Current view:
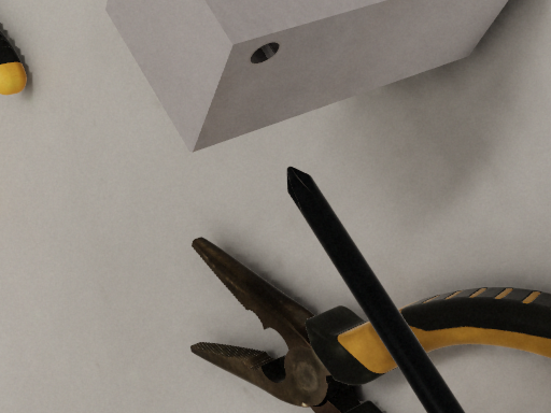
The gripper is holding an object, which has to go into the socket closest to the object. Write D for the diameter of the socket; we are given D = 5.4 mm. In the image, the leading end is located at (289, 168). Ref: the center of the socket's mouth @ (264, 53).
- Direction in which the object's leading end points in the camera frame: [-0.50, -0.73, 0.46]
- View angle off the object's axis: 56 degrees
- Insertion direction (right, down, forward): [-0.53, -0.82, 0.22]
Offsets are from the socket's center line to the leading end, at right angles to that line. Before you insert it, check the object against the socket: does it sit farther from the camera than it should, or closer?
Farther
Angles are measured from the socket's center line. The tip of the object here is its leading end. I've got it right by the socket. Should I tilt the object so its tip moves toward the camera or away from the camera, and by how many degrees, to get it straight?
Tip toward the camera, 15°
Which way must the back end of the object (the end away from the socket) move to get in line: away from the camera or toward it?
Away from the camera
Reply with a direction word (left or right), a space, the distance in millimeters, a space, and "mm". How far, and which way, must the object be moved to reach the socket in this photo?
right 6.6 mm
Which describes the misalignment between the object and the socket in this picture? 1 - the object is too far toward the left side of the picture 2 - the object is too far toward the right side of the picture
1
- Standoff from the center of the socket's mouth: 17.2 mm
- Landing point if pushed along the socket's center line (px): (238, 85)
